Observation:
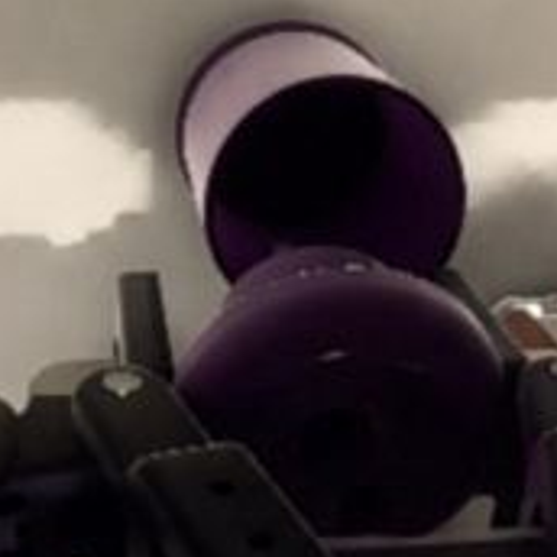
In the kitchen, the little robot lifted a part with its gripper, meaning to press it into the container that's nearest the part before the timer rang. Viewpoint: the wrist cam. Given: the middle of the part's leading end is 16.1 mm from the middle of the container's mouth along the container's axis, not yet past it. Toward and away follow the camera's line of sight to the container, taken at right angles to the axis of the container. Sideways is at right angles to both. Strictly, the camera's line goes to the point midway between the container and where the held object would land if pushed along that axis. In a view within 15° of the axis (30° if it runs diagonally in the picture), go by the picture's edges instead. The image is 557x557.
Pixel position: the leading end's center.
[312, 329]
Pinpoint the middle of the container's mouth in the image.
[338, 208]
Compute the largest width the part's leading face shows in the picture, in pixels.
196
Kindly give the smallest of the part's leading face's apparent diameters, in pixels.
155
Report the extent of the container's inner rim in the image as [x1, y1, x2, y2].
[213, 85, 457, 323]
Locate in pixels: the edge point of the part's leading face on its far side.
[349, 393]
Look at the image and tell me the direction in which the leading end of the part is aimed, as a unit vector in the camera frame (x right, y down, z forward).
[-0.02, -0.55, 0.83]
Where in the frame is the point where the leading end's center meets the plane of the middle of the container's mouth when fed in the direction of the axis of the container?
[294, 289]
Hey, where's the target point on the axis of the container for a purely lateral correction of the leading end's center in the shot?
[360, 241]
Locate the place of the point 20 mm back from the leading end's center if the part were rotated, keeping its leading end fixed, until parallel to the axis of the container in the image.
[338, 391]
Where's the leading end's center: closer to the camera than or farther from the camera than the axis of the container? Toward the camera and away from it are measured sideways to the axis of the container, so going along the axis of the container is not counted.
Farther
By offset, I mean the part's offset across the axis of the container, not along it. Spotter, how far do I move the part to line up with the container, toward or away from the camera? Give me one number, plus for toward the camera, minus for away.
+8.7 mm
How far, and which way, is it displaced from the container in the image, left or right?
12.2 mm left
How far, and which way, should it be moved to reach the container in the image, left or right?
12.2 mm right
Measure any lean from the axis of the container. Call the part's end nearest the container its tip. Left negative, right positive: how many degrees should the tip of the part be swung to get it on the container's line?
-5.9°
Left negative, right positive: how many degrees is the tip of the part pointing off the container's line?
5.9°
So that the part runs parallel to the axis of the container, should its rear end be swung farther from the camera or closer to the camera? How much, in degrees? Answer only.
11.2 degrees closer
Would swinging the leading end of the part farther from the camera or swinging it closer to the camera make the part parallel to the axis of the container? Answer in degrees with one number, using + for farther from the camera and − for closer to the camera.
+11.2
